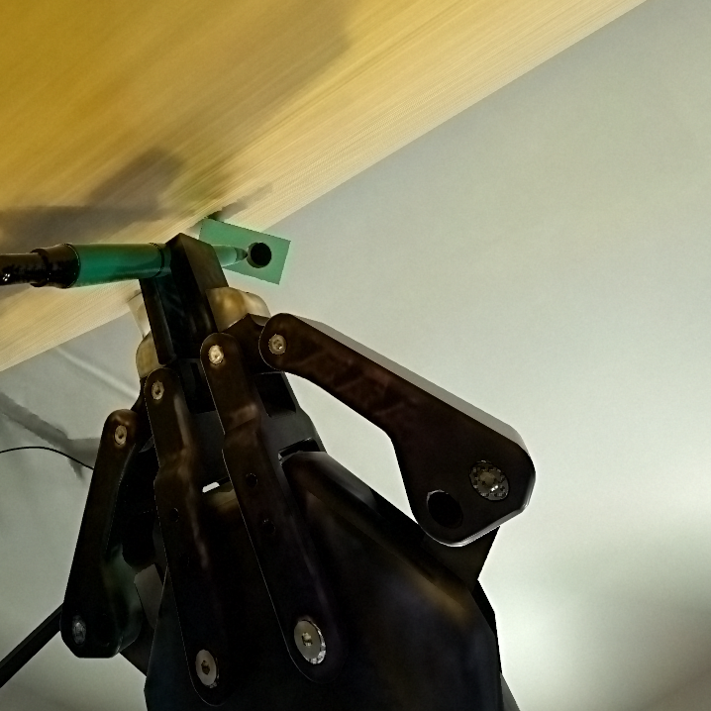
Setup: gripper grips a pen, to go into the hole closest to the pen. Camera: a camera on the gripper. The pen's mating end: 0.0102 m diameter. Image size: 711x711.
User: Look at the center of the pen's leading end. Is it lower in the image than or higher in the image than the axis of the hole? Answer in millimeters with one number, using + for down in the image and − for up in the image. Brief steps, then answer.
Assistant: Leading end at [245, 254], hole at [258, 255]
Gap along the axis ≈ 33.0 mm
Pushed straight in, it lands at [250, 253]
Its miss has a component of 2.1 px up in the image
Scale that way ≈ 1.63 px/mm
Offset = 2.1 / 1.63 = 1.3 mm
=> -1.3
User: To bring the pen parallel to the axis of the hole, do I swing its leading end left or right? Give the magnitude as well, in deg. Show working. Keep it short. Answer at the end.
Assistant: Leading end at [245, 254]
50 mm back along its center line: [200, 256]
If it were straight, that would be at [231, 256]
The difference has a component of 31.7 px left
At about 2.39 px/mm, that's 31.7 / 2.39 = 13.3 mm
Its tail end leans asin(13.3 / 50) = 15° that way, so its leading end points right
=> left, 15°
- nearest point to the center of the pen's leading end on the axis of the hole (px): [253, 256]
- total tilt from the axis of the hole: 15°
